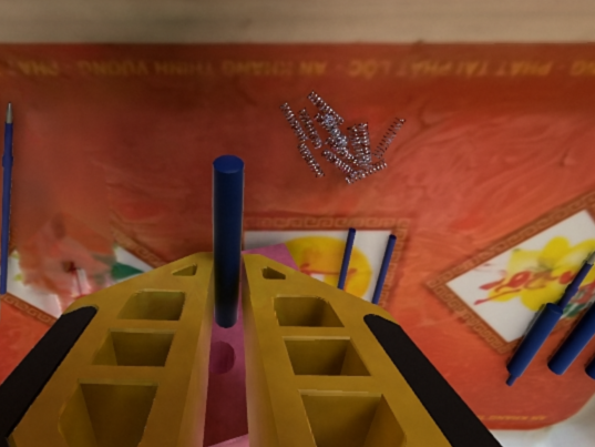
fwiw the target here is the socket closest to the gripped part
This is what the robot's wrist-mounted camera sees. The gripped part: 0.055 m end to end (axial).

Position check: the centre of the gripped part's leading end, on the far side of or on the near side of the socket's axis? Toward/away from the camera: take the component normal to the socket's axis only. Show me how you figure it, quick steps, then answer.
Leading end at (226, 317), socket at (219, 357)
Gap along the axis ≈ 24.2 mm
Pushed straight in, it lands at (225, 366)
Its miss has a component of 9.2 px to the near side
Scale that way ≈ 3.24 px/mm
Offset = 9.2 / 3.24 = 2.8 mm
Answer: Near side

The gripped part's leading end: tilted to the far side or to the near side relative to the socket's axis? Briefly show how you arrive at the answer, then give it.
If it were straight, the gripped part would be seen about 35° from end-on
It's seen about 31° from end-on
Its back end leans 35 - 31 = 4° to the near side, so its leading end points to the far side
Answer: Far side

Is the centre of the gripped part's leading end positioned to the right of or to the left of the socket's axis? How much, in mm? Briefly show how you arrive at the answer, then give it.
Leading end at (226, 317), socket at (219, 357)
Gap along the axis ≈ 24.2 mm
Pushed straight in, it lands at (225, 366)
Its miss has a component of 5.7 px right
Scale that way ≈ 3.08 px/mm
Offset = 5.7 / 3.08 = 1.9 mm
Answer: 1.9 mm right
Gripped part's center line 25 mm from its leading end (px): (227, 259)
